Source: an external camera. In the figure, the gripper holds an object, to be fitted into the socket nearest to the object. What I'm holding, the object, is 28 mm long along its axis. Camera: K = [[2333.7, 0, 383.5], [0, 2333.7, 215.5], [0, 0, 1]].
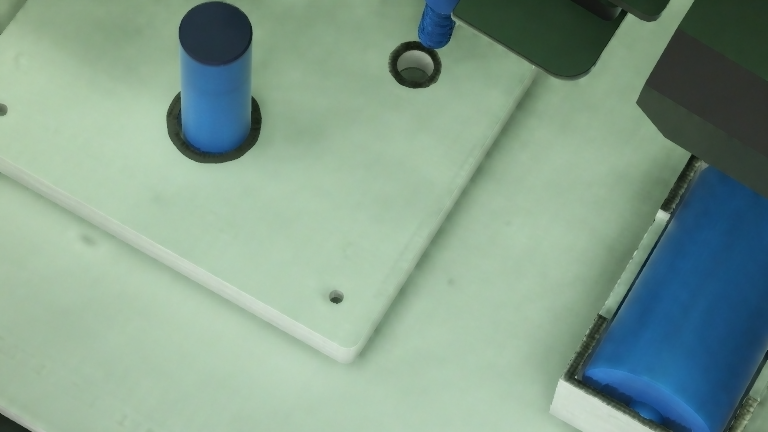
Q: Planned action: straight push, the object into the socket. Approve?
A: Not yet. Tilt the object's top 4° left, pivoting on its bottom. Move the object 3 mm left and 4 mm to the near side. Then guide it straight in.
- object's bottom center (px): (434, 34)
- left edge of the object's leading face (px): (417, 31)
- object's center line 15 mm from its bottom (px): (444, 2)
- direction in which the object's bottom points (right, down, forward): [-0.14, 0.42, 0.90]
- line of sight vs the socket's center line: 30°
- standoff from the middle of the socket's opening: 8 mm
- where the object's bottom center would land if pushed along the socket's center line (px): (431, 50)
